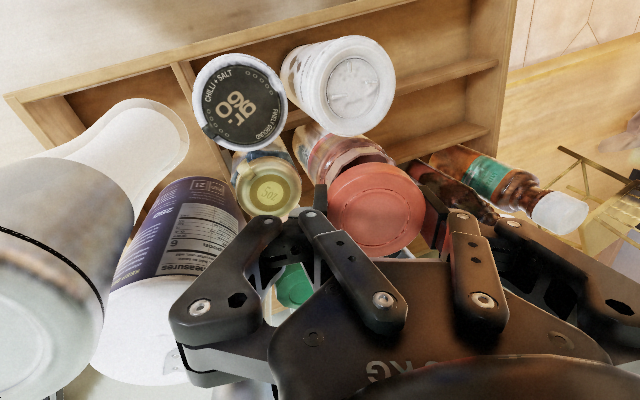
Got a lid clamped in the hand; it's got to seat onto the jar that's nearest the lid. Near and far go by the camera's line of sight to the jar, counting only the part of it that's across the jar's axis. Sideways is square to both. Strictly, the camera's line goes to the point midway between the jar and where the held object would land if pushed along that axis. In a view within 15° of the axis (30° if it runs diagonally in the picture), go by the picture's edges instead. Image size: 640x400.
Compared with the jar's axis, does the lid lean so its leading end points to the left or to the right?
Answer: Right
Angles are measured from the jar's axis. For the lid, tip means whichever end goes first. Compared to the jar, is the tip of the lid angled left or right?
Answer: Right.
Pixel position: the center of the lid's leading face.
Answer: [370, 206]
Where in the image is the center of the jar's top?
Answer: [365, 189]
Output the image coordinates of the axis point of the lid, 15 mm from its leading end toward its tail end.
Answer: [375, 219]
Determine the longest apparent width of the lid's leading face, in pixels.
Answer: 94 px
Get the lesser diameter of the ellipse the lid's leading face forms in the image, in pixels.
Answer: 80 px
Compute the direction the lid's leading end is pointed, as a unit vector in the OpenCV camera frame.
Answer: [0.00, -0.48, 0.88]
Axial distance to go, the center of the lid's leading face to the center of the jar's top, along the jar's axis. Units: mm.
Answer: 14.2 mm
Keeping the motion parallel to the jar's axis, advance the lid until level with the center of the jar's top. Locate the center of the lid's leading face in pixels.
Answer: [360, 195]
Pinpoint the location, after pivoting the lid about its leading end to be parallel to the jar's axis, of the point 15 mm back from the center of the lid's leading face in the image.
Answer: [382, 219]
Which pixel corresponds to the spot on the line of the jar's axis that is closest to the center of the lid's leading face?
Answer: [375, 199]
